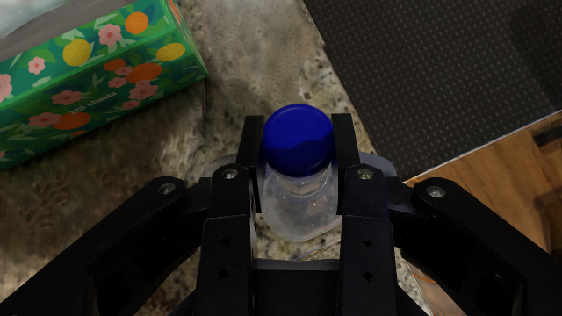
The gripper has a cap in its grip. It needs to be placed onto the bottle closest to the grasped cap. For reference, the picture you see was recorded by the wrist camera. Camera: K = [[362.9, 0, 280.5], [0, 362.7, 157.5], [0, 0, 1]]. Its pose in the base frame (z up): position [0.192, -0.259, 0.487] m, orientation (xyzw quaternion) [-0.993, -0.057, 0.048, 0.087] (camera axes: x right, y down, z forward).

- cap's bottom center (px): [298, 149]
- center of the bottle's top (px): [300, 164]
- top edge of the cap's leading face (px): [298, 116]
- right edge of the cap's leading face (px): [333, 148]
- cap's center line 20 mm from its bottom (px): [298, 138]
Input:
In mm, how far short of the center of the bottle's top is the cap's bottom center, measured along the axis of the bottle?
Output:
Can't tell exactly when looking along the axis: roughly 0 to 11 mm. A side view would settle it.
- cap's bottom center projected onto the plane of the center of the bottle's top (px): [299, 152]
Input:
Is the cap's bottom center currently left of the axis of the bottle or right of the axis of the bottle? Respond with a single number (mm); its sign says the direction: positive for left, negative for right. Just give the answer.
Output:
0
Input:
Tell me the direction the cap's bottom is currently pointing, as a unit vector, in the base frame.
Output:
[-0.02, 0.00, -1.00]
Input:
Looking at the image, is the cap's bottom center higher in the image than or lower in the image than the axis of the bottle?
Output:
higher
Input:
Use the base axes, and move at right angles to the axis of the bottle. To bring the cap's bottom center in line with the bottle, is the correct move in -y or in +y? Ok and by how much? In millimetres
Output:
-y, 6 mm
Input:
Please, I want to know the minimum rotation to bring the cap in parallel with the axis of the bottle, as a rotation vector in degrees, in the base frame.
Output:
[0, -1, 0]
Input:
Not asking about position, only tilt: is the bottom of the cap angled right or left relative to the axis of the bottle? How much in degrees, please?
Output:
left, 1°
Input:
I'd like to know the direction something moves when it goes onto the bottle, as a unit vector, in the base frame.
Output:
[0.00, 0.00, -1.00]
